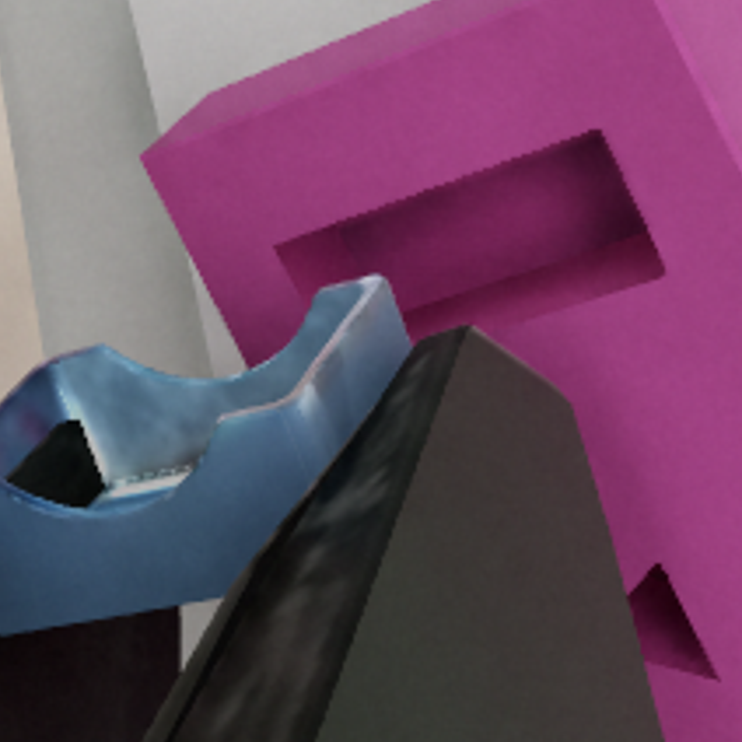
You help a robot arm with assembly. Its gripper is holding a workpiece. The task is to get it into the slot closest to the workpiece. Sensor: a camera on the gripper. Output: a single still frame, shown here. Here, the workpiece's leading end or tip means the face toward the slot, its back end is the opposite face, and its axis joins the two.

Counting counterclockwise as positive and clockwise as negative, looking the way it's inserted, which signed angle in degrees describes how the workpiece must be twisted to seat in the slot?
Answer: 4°
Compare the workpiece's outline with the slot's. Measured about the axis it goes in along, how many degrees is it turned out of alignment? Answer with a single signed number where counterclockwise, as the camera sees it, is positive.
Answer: -4 degrees
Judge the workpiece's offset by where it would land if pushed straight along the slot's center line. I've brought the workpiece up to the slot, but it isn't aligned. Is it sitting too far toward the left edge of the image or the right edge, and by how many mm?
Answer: The left edge, 7.4 mm
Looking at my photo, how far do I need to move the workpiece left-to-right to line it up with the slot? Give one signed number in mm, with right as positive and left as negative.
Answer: +7.4 mm
